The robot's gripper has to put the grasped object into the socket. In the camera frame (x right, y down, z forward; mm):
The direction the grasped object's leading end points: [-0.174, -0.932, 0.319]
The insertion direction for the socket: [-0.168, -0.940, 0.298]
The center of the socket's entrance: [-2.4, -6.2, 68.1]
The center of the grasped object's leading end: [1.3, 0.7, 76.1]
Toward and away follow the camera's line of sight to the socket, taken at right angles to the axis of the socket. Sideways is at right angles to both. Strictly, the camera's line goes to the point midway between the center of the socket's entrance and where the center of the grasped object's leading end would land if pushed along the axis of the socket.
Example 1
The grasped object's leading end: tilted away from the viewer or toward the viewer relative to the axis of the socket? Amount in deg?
away, 1°

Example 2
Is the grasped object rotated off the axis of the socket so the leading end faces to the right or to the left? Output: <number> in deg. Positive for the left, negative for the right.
0

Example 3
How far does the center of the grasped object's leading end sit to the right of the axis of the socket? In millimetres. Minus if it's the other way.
2.4

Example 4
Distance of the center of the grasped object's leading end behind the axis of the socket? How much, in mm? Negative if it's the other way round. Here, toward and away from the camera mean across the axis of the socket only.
9.9
